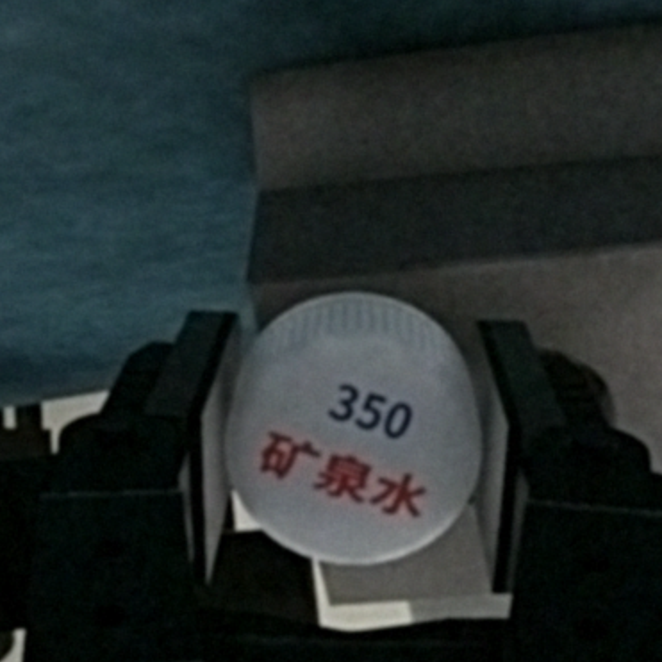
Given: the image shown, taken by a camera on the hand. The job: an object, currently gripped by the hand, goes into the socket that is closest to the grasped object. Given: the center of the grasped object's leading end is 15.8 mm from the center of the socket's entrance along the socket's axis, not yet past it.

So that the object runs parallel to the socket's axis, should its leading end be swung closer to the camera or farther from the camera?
Closer
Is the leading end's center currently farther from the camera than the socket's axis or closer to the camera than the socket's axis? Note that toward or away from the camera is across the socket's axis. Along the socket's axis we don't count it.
Closer
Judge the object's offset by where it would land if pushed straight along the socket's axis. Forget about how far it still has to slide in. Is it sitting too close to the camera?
Yes
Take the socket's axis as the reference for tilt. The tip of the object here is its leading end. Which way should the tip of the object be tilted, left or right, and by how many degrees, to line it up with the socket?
Right, 2 degrees
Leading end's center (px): (353,406)
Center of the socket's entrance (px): (500,430)
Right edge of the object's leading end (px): (472,398)
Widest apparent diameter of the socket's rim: 236 px
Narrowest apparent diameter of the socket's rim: 159 px
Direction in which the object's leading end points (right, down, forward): [-0.02, -0.22, 0.98]
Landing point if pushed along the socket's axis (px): (355,329)
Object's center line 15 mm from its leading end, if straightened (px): (352,489)
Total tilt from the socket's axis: 24°
